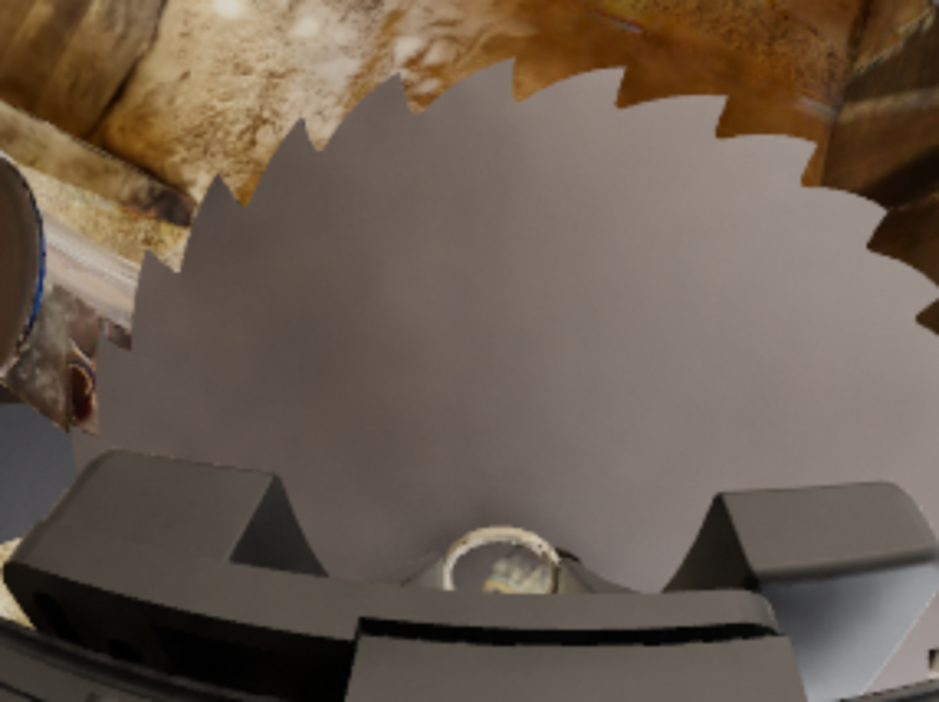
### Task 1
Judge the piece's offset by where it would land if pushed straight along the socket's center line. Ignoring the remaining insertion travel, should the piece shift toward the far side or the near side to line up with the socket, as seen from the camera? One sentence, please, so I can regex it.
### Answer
It should shift toward the far side.
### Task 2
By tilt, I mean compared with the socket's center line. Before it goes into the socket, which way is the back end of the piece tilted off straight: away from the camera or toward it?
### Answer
The back end is tilted 19° away from the camera.
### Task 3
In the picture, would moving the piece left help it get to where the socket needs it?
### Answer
No
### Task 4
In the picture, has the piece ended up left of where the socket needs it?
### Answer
Yes
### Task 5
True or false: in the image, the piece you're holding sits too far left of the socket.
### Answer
True
